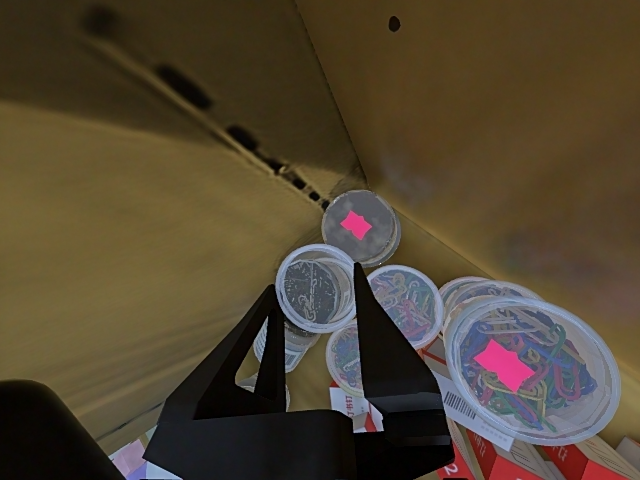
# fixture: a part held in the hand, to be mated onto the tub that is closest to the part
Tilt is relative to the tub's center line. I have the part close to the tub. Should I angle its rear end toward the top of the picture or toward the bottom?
Top
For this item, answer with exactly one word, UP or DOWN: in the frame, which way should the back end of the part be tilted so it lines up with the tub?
UP
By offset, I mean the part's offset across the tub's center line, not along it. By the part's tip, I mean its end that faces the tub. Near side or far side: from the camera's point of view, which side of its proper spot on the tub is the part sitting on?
Near side
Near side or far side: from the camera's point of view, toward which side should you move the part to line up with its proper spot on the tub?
Far side
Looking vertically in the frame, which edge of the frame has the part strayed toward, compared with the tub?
The top edge
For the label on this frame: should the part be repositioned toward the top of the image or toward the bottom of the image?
Bottom
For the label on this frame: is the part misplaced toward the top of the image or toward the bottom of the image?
Top
